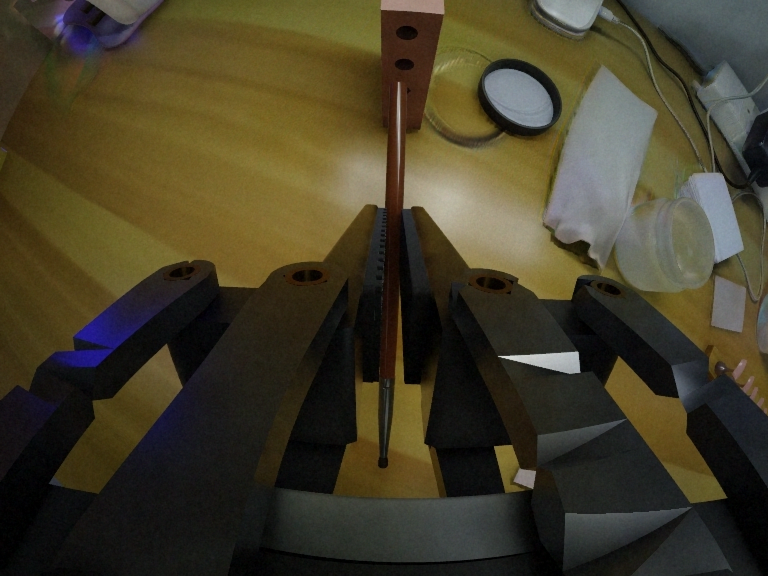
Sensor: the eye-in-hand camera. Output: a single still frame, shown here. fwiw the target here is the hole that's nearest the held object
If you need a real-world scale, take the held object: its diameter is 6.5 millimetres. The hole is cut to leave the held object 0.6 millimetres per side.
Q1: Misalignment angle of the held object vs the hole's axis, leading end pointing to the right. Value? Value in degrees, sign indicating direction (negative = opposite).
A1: -1
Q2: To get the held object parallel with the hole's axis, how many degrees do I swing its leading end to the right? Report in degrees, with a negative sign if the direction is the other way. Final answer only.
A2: 1
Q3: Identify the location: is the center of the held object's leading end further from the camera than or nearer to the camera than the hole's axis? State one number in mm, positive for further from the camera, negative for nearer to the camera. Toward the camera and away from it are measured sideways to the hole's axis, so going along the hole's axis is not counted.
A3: -2.6
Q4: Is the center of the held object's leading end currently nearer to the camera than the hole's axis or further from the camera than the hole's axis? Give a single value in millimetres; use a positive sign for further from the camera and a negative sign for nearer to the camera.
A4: -2.6
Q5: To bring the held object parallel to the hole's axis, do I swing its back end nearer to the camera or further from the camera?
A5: nearer
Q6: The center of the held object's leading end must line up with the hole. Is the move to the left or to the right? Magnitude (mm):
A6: 1.9 mm right
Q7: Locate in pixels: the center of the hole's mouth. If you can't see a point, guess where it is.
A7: (404, 64)
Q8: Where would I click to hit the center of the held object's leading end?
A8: (398, 84)
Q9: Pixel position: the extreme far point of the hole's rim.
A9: (404, 70)
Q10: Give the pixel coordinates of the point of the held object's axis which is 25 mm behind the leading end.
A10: (396, 144)
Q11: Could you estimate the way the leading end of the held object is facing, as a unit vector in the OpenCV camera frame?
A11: [0.04, -0.99, -0.11]
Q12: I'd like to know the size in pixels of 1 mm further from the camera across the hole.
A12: 1.5
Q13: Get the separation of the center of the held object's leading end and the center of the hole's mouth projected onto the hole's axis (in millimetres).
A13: 12.4
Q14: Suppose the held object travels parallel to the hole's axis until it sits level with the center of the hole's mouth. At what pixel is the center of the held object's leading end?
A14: (399, 60)
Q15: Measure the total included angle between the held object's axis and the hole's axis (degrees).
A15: 8
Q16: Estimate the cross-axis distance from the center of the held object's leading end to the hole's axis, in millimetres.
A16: 3.2
